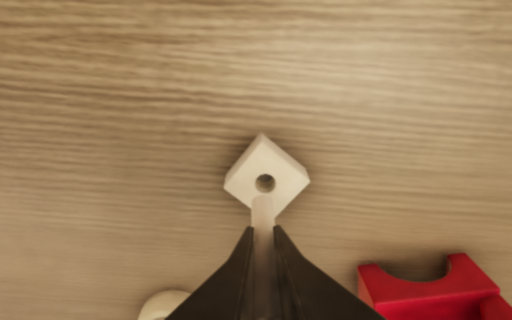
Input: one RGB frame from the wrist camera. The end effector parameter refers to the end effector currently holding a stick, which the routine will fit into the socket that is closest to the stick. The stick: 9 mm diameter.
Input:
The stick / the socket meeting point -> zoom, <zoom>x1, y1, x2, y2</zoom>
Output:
<zoom>200, 170, 320, 290</zoom>
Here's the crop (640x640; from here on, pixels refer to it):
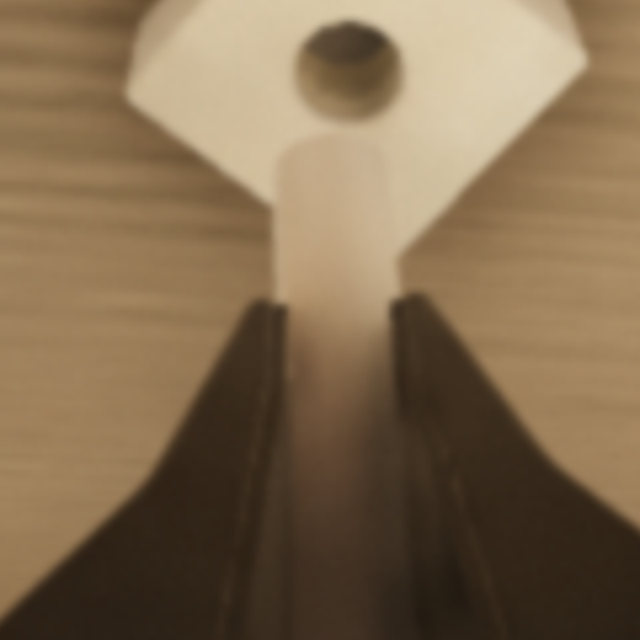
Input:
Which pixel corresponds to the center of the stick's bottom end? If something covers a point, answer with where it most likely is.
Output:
(331, 169)
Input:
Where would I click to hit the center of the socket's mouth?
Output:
(348, 75)
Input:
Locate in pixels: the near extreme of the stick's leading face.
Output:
(328, 130)
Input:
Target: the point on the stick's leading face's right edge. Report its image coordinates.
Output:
(389, 166)
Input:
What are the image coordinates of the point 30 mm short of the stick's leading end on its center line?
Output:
(349, 522)
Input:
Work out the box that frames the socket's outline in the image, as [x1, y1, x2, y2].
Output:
[293, 25, 402, 125]
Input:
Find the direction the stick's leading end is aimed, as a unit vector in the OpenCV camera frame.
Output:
[-0.03, -0.68, 0.74]
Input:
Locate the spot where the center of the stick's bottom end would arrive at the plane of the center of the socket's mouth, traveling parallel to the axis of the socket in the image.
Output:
(327, 79)
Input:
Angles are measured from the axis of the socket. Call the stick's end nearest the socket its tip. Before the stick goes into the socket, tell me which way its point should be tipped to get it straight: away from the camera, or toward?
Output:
Away
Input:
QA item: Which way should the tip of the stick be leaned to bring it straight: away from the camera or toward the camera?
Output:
The tip should be leaned 23° away from the camera.
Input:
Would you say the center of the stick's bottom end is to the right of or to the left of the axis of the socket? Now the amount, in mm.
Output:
left, 1.8 mm
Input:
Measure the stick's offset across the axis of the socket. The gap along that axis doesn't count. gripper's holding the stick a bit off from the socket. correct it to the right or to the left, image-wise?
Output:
to the right
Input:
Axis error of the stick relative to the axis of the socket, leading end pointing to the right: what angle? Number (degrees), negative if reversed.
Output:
0
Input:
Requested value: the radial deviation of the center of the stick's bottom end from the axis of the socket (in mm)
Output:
1.9 mm
